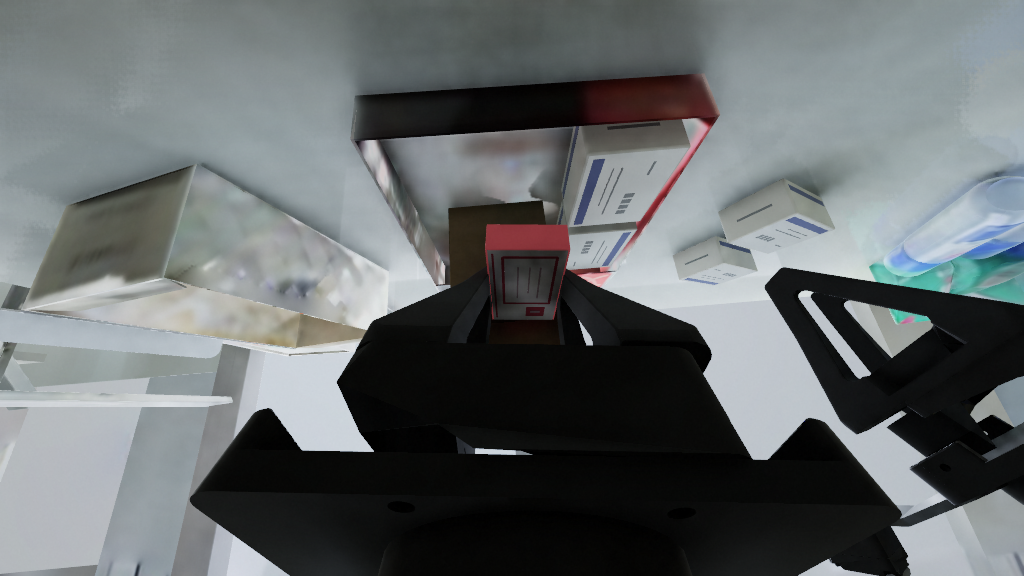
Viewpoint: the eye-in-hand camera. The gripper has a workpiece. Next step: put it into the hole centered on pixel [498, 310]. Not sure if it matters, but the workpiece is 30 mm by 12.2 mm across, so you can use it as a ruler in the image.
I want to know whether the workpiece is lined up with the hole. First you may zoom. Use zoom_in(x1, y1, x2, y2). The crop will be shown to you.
zoom_in(390, 150, 600, 360)
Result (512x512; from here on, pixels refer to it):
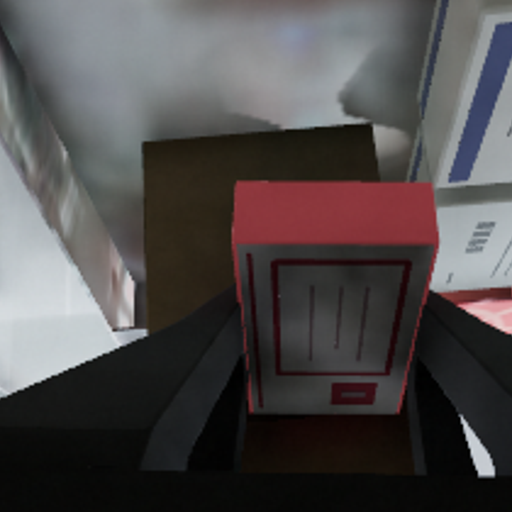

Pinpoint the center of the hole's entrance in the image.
(264,391)

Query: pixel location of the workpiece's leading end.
(324,387)

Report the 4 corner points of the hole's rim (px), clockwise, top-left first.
(190,368), (334,355), (340,414), (193,428)

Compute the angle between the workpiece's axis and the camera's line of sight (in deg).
30 deg

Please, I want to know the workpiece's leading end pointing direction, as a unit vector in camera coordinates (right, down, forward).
[0.00, 0.55, 0.84]

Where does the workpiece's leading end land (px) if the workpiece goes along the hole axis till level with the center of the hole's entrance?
(323,393)

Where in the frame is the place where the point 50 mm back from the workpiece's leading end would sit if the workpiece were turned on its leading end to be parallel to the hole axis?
(328,296)

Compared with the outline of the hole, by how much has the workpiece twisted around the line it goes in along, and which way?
Clockwise, 5°.

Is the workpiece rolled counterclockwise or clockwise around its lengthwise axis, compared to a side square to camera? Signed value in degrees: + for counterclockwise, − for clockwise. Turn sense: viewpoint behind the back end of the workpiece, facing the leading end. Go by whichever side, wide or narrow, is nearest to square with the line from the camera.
4

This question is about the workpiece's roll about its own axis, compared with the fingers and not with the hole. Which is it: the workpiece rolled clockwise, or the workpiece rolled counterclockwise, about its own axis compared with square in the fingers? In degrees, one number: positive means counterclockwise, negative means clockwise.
1

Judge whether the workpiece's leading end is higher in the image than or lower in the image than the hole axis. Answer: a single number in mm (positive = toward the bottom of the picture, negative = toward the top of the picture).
0.5

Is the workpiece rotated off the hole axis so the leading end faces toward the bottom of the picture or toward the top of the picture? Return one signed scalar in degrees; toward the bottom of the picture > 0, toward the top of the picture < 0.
14

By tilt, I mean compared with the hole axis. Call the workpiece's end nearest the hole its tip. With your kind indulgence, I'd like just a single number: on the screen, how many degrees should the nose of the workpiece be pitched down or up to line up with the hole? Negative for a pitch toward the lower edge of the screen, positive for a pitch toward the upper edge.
+14°

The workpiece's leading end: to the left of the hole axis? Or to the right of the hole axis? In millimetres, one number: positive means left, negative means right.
-12.4
